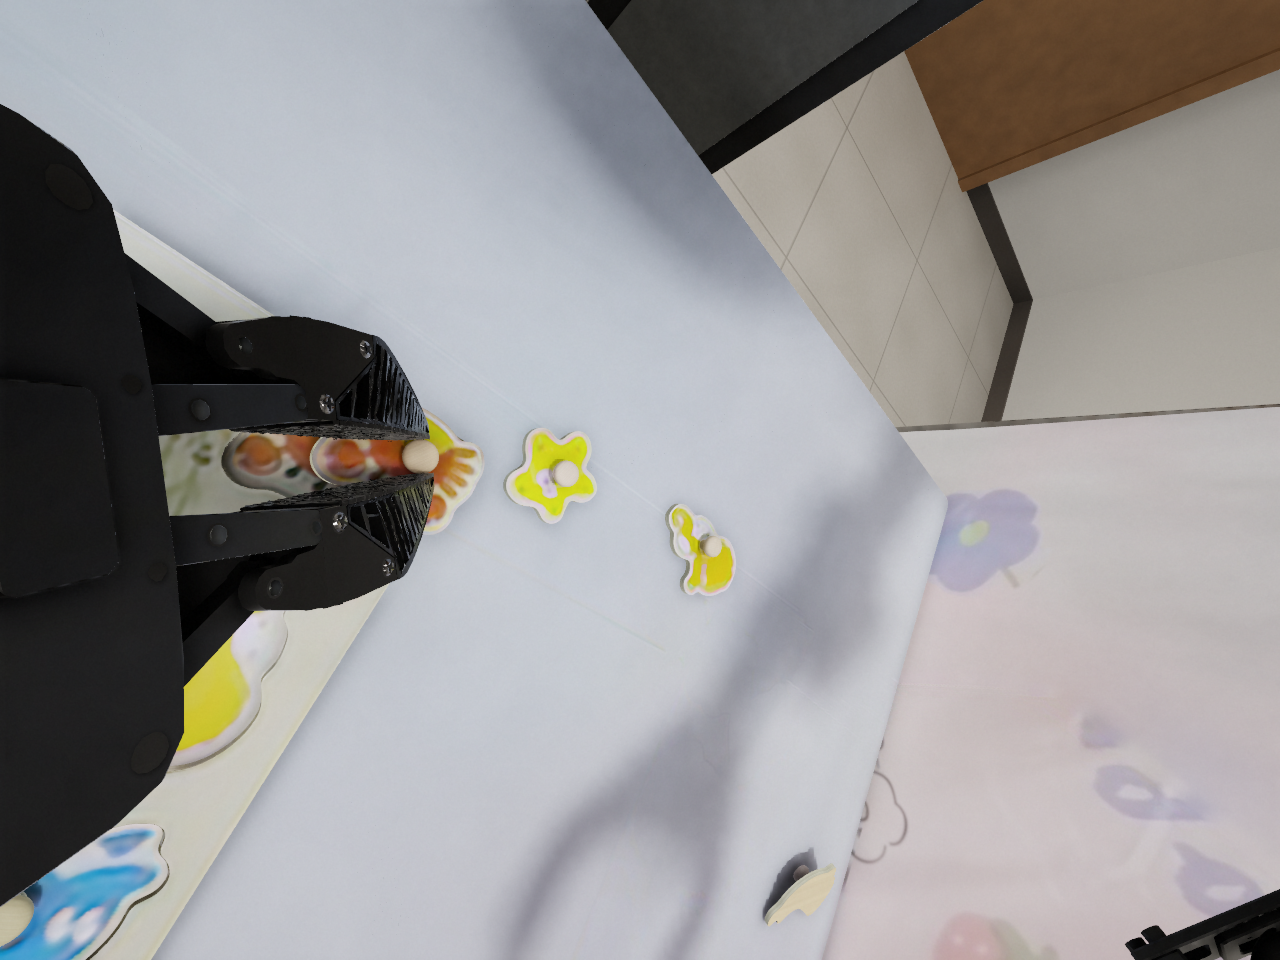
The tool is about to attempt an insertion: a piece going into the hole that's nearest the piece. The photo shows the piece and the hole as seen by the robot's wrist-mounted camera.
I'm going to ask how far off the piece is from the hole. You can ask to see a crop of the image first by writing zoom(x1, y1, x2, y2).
zoom(90, 170, 610, 690)
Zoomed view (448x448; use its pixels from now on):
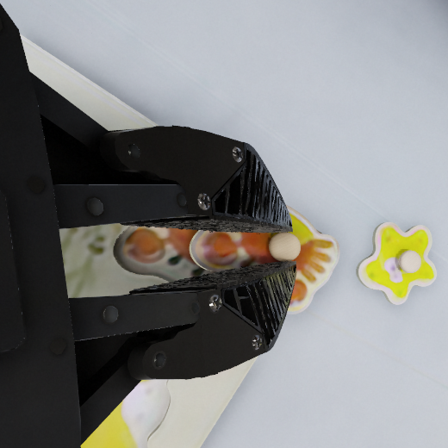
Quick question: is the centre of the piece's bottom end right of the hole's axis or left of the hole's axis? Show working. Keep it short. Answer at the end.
Leading end at (270, 250), hole at (206, 250)
Gap along the axis ≈ 12.0 mm
Pushed straight in, it lands at (264, 250)
Its miss has a component of 58.7 px right
Scale that way ≈ 2.43 px/mm
Offset = 58.7 / 2.43 = 24.2 mm
Answer: Right
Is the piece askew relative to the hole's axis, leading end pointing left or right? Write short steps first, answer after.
Leading end at (270, 250)
10 mm back along its center line: (278, 249)
If it were straight, that would be at (275, 249)
The difference has a component of 2.9 px right
At about 2.43 px/mm, that's 2.9 / 2.43 = 1.2 mm
Its rear end leans asin(1.2 / 10) = 7° that way, so its leading end points left
Answer: Left
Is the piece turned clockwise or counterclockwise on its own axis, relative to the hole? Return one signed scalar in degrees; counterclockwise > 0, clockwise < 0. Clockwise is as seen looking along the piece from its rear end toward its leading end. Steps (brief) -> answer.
Across its leading end, its midline runs from (241, 290) to (297, 212)
Matched to the hole, that would run from (241, 290) to (297, 212)
So it's rolled about 0°
Answer: 0
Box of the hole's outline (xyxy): [114, 179, 283, 316]
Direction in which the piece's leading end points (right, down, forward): [-0.69, -0.02, 0.72]
